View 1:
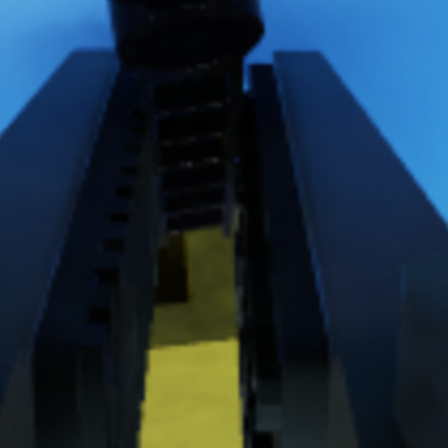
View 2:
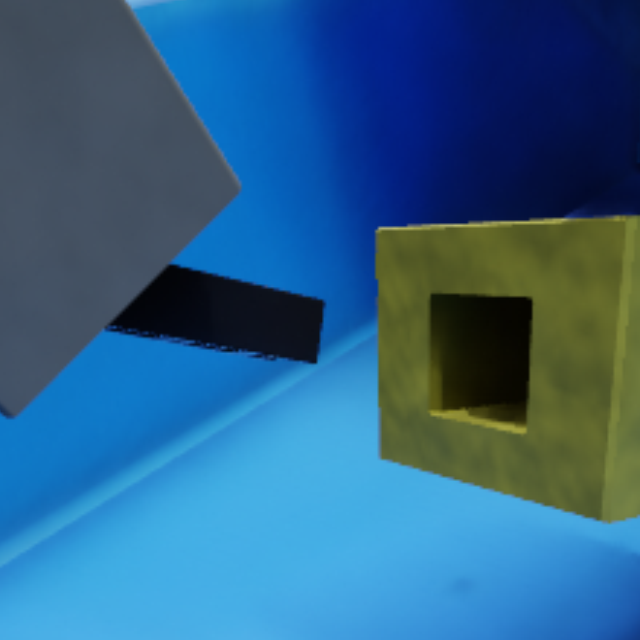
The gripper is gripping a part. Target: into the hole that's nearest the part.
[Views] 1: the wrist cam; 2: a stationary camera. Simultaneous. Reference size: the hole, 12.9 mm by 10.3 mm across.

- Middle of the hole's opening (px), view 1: [131, 267]
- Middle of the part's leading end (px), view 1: [191, 220]
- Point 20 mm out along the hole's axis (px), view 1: [116, 168]
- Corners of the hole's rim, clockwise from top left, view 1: [70, 233], [184, 220], [195, 301], [77, 315]
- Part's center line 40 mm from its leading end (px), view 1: [186, 49]
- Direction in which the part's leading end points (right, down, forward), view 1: [0.01, 0.30, 0.95]
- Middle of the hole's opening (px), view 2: [476, 361]
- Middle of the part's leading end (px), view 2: [296, 332]
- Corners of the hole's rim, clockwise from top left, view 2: [429, 292], [533, 297], [526, 434], [428, 414]
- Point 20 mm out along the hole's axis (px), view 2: [264, 384]
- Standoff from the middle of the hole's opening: 13.2 mm
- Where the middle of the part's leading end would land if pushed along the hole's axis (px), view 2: [427, 321]
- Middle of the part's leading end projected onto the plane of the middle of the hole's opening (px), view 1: [195, 282]
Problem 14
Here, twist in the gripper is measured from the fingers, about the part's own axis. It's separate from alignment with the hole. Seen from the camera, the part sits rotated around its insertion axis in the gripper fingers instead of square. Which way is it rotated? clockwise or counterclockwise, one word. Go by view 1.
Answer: counterclockwise
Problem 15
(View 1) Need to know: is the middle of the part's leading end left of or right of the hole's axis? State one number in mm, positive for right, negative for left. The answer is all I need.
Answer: 6.8
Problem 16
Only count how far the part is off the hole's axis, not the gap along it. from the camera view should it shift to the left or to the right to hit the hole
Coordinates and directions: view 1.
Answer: to the left
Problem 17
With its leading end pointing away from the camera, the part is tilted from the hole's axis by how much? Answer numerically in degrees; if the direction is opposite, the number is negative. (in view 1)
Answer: 13
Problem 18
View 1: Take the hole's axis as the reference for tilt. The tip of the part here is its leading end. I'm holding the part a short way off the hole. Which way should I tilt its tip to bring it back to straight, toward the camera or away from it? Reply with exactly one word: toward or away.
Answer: toward
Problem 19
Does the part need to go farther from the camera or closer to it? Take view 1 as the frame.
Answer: Farther from the camera, by 2.7 mm.
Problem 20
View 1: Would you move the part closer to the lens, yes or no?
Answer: No
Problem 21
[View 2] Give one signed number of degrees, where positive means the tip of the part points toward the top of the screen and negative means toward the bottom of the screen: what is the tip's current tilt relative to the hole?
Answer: -13
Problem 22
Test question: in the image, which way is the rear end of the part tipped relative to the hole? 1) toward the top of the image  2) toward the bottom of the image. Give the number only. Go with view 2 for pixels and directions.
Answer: 1
